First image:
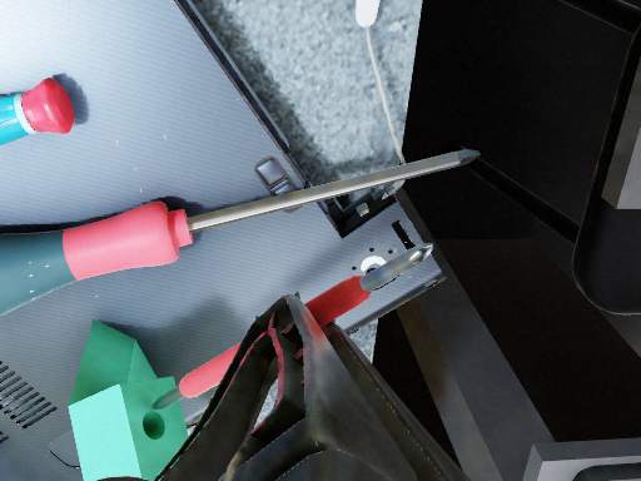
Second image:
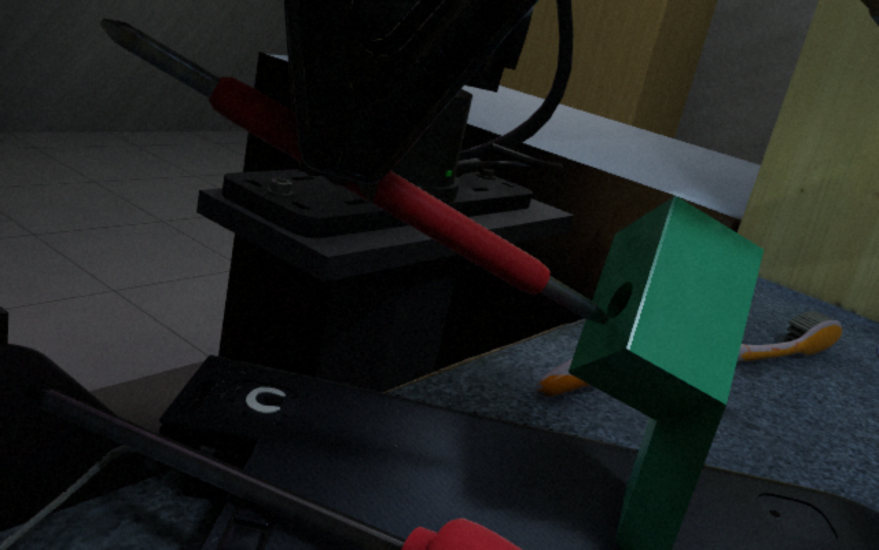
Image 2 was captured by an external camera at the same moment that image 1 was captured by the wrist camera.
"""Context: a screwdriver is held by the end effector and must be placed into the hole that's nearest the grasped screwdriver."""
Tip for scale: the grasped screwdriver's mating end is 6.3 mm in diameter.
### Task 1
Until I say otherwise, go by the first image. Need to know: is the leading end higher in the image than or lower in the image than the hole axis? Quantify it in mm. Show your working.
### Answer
Leading end at (154, 406), hole at (153, 425)
Gap along the axis ≈ 1.1 mm
Pushed straight in, it lands at (152, 408)
Its miss has a component of 16.8 px toward the top of the picture
Scale that way ≈ 3.49 px/mm
Offset = 16.8 / 3.49 = 4.8 mm
Answer: 4.8 mm higher
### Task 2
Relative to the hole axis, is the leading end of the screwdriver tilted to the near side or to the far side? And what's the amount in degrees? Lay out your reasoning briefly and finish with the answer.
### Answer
Leading end at (154, 406)
50 mm back along its center line: (264, 343)
If it were straight, that would be at (288, 352)
The difference has a component of 16.5 px to the near side
At about 2.22 px/mm, that's 16.5 / 2.22 = 7.4 mm
Its tail end leans asin(7.4 / 50) = 9° that way, so its leading end points to the far side
Answer: 9° to the far side
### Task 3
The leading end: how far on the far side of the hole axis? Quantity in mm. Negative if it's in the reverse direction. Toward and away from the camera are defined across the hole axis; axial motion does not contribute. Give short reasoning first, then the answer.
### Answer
The first image: leading end at (154, 406), hole at (153, 425)
The second image: leading end at (605, 320), hole at (619, 300)
Let g be the gap along the axis, d the offset away from the first image's camera, and s the offset downward in the first image
s ≈ -4.8 mm
In the first image it looks 1.8 mm out along the axis: 0.7 g + 0.71 d + 0.01 s = 1.8
In the second image it looks 0.4 mm out along the axis: 0.93 g + 0.3 d + 0.23 s = 0.4
Solving: g = 1.1 mm, d = 1.5 mm
Answer: +1.5
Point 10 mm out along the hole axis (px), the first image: (178, 415)
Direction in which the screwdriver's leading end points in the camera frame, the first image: [-0.69, 0.46, 0.56]
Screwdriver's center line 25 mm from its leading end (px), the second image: (505, 260)
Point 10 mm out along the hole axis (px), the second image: (577, 276)
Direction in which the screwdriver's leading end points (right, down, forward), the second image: [0.82, 0.46, 0.35]
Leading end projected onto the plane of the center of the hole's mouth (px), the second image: (610, 322)
